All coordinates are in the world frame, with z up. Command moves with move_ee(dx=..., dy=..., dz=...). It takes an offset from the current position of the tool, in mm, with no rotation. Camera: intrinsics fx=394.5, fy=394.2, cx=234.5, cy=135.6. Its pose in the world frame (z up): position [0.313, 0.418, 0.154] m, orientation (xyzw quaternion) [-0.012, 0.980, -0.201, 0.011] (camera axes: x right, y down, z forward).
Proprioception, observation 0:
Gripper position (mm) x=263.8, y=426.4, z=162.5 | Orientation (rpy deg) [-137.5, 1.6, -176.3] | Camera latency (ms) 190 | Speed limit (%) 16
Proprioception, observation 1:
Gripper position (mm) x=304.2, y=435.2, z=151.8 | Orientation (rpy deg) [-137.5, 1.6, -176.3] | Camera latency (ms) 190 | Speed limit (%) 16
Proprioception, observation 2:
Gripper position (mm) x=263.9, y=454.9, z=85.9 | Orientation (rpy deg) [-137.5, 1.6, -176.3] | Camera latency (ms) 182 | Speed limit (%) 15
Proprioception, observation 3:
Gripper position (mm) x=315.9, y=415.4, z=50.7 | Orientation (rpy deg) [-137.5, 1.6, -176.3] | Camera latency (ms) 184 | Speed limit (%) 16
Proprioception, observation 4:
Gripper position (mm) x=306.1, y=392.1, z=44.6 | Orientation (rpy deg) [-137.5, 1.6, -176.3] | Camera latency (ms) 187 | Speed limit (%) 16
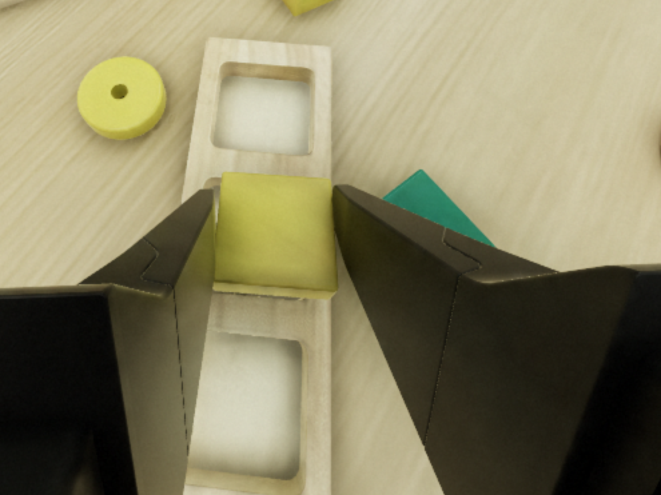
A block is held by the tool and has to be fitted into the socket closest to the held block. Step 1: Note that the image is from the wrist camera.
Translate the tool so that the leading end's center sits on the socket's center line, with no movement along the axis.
move_ee(dx=4.9, dy=-4.6, dz=0.0)
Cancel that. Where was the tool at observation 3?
x=315.9, y=415.4, z=50.7
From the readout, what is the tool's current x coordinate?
306.1
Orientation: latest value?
[-137.5, 1.6, -176.3]
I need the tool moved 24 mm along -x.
move_ee(dx=-24.0, dy=0.0, dz=0.0)
